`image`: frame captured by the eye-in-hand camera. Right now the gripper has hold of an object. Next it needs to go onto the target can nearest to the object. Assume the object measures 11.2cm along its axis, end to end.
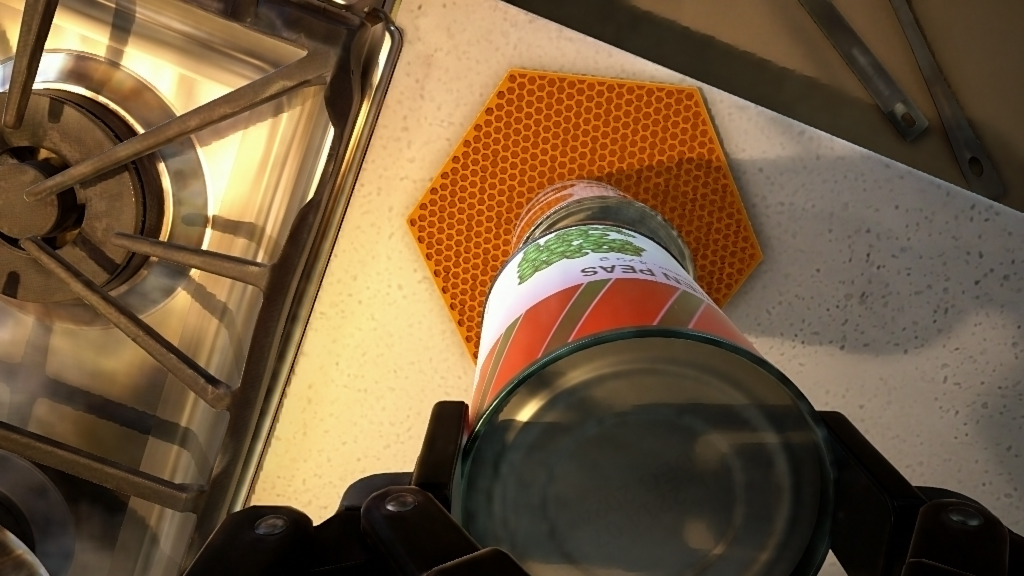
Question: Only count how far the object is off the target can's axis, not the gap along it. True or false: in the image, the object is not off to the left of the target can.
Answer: False
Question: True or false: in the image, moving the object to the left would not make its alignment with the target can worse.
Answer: False
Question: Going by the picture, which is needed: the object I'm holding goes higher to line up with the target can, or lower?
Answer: higher
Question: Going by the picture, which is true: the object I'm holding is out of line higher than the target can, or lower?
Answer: lower
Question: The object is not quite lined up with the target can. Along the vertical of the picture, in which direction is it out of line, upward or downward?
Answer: Downward
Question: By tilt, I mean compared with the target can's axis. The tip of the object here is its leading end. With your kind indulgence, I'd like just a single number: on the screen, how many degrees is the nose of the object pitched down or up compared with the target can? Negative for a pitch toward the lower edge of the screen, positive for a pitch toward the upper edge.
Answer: +4°
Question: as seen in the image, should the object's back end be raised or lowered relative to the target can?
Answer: it should be raised.
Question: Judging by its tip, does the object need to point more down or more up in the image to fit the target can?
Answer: down
